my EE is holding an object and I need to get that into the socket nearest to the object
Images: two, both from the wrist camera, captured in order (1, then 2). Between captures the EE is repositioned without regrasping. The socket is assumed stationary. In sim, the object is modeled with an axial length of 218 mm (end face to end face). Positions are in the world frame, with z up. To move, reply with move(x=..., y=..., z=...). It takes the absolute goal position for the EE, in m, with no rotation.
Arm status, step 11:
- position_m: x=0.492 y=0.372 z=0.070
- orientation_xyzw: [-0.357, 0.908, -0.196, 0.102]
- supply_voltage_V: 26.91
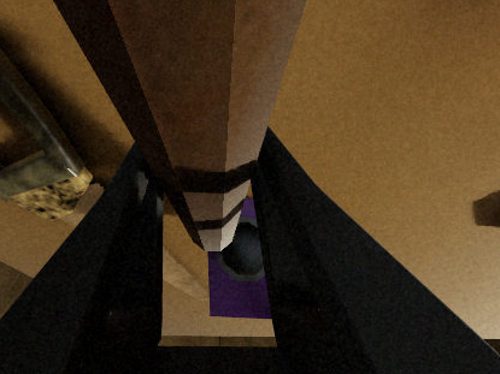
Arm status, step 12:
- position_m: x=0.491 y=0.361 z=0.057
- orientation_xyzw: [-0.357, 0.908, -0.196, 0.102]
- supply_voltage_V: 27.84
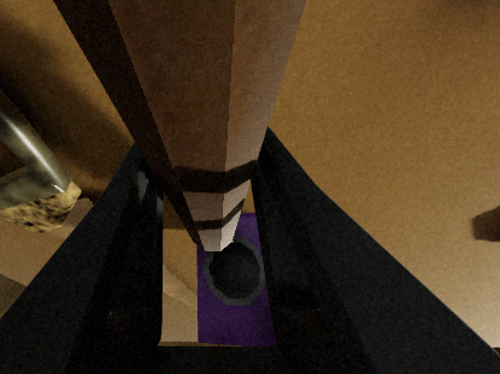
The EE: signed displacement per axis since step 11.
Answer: x=-0.001 y=-0.011 z=-0.013
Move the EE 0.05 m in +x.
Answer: move(x=0.541, y=0.361, z=0.057)
